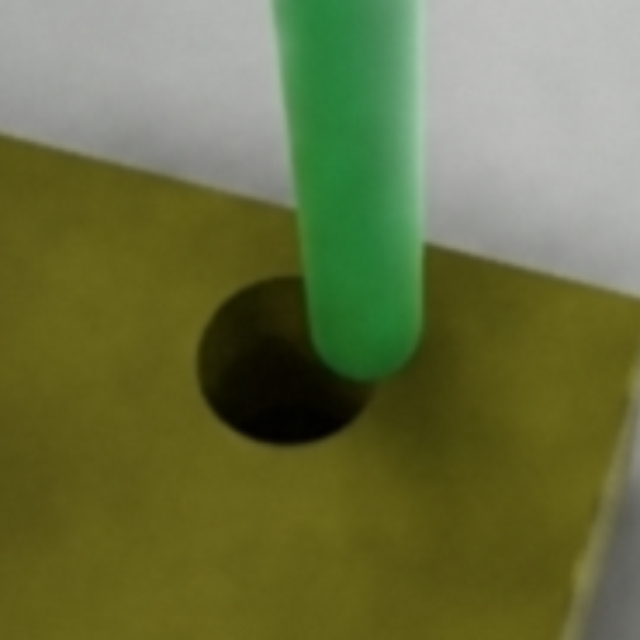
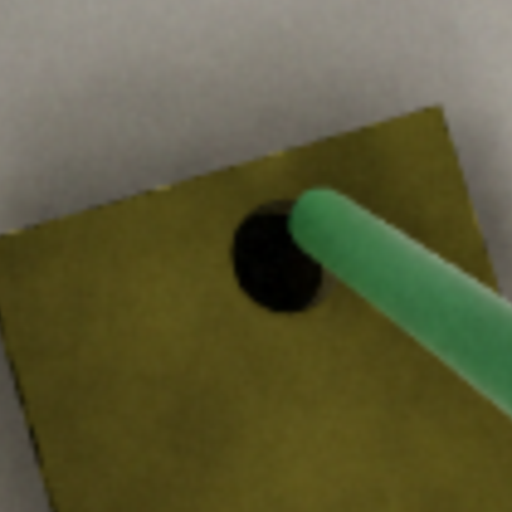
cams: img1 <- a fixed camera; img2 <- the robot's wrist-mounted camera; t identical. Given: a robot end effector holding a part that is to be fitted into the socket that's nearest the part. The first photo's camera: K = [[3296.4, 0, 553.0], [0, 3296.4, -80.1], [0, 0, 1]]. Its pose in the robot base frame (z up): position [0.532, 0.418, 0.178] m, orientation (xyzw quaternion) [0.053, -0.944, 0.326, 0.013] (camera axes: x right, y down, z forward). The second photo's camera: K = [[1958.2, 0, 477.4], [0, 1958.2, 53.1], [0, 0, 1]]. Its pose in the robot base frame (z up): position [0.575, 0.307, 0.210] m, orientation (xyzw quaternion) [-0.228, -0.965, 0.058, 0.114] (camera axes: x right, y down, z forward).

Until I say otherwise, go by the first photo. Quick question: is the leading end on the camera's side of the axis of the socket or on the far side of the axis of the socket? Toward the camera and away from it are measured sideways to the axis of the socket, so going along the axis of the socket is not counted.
Far side
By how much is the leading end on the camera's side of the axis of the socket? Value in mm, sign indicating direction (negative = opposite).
-1
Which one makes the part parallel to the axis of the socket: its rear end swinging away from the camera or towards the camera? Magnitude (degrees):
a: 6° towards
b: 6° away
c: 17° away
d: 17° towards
c
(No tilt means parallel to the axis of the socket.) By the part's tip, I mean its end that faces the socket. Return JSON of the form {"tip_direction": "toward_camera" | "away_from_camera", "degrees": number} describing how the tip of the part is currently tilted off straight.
{"tip_direction": "away_from_camera", "degrees": 17}
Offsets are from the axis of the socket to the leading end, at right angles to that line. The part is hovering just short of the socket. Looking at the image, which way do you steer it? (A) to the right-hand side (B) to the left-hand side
B
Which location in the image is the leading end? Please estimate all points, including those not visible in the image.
x=366, y=322
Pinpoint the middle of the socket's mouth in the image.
x=290, y=359
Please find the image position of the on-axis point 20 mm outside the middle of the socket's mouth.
x=288, y=198
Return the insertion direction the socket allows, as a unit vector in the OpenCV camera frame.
[-0.06, 0.61, 0.79]
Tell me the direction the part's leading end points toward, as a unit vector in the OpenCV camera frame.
[-0.04, 0.35, 0.94]
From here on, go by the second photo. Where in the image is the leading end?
x=321, y=222
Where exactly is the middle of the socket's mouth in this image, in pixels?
x=286, y=256
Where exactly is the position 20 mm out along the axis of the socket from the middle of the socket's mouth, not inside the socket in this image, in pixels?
x=305, y=244
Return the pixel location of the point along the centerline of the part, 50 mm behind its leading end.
x=459, y=325
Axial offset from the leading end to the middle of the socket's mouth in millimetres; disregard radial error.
3 mm
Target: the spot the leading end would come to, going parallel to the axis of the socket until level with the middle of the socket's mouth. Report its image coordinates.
x=318, y=224
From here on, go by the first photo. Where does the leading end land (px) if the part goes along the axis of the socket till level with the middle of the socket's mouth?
x=365, y=346
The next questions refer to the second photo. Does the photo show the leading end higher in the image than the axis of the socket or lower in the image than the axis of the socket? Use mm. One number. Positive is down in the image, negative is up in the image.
-4
